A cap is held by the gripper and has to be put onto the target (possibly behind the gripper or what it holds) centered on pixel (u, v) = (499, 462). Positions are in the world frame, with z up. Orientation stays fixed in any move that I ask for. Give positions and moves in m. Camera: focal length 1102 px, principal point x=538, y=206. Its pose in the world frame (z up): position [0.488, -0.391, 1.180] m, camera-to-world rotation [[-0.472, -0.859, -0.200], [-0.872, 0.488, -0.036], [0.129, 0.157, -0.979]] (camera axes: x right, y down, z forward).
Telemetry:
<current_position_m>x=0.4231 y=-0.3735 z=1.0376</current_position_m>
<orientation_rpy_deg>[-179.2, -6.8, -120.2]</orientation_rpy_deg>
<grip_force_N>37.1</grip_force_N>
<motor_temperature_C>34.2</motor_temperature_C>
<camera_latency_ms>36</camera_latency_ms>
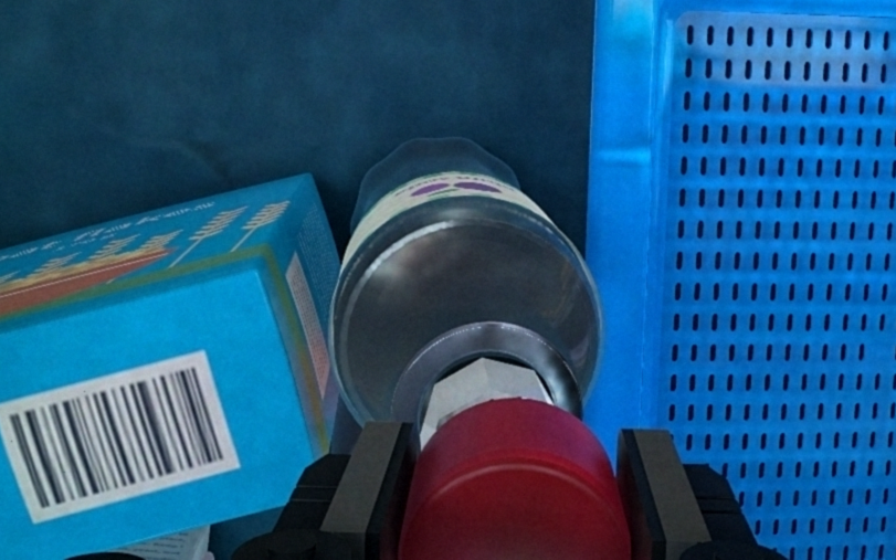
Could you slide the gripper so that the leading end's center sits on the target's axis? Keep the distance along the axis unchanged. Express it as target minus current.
x=-0.0015 y=0.0012 z=0.0000
